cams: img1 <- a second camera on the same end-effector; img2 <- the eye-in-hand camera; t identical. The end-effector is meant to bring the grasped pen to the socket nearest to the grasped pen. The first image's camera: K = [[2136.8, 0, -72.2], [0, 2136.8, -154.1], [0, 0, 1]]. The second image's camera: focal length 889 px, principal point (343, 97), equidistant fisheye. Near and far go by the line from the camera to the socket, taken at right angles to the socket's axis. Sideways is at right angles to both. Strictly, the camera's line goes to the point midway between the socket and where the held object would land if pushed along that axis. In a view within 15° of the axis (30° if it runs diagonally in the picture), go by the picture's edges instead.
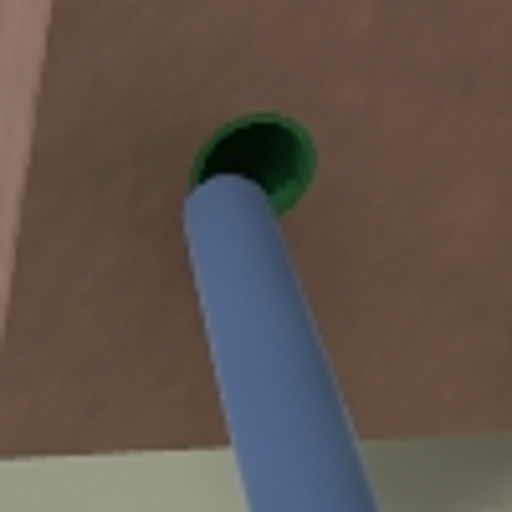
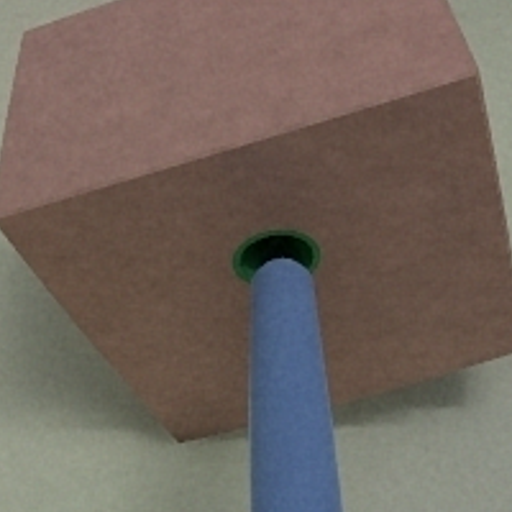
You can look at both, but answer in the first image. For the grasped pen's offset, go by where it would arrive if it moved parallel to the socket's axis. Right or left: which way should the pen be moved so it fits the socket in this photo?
right
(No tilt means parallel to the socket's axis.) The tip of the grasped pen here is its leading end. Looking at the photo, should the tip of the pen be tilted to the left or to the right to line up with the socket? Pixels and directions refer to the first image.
To the left.
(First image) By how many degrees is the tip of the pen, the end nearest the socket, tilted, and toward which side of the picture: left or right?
9° to the right
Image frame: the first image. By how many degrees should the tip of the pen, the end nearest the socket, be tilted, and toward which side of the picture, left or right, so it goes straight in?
9° to the left
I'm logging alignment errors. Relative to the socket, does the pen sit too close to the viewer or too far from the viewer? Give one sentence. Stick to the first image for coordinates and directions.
It sits too close to the viewer.
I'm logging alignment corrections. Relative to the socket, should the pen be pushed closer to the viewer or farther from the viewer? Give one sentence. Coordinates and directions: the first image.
It should be pushed farther from the viewer.
